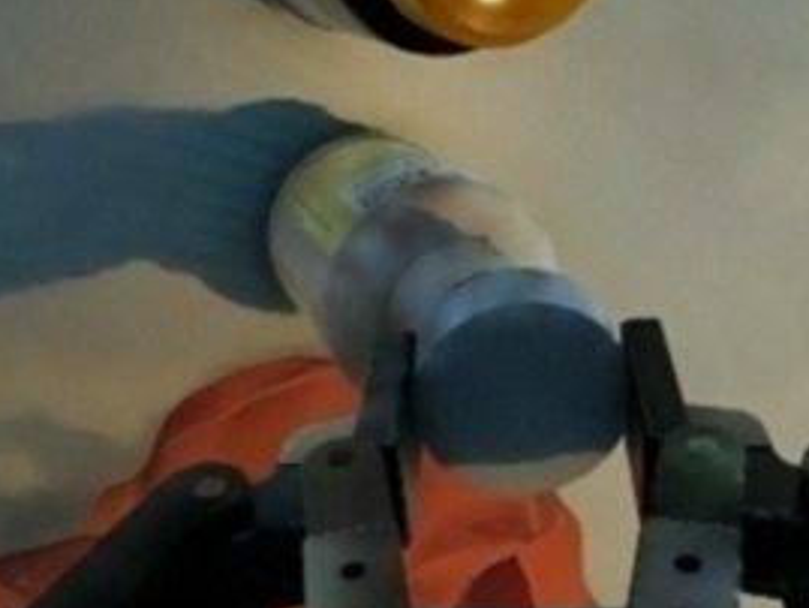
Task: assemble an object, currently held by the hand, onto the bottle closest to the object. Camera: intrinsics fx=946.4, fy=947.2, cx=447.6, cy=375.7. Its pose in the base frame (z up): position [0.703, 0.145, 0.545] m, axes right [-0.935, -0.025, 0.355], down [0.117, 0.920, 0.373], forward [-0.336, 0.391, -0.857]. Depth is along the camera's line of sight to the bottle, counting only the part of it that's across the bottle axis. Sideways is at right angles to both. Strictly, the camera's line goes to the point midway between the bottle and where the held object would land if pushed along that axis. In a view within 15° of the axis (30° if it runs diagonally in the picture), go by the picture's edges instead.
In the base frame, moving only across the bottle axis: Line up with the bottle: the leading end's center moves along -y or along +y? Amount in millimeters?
-y, 0.1 mm
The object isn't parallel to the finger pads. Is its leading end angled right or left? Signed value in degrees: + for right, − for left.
-6
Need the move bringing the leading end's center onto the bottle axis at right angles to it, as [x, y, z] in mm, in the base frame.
[-0.1, -0.1, 0.0]
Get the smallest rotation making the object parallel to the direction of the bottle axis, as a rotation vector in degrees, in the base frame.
[5, -18, 0]
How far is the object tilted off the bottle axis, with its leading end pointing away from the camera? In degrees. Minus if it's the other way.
10
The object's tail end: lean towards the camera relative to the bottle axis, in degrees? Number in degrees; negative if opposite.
10
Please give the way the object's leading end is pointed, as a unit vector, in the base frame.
[-0.32, -0.08, -0.95]
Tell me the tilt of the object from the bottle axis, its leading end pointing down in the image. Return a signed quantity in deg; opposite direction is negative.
-16
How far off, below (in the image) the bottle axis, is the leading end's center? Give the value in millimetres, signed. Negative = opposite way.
0.2
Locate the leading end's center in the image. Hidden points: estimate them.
[515, 364]
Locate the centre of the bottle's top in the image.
[492, 343]
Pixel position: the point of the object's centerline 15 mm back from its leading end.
[523, 402]
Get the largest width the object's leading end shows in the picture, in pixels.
206 px
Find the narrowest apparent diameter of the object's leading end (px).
182 px
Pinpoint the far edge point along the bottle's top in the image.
[540, 385]
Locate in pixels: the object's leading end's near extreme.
[444, 295]
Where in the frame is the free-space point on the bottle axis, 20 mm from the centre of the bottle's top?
[535, 380]
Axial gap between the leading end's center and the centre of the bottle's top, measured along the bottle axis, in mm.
11.2 mm
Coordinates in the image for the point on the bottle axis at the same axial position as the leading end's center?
[515, 363]
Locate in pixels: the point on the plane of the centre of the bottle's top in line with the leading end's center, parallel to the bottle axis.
[492, 343]
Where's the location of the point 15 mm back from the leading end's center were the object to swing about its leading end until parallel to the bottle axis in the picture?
[550, 394]
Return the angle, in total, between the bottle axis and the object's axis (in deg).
19°
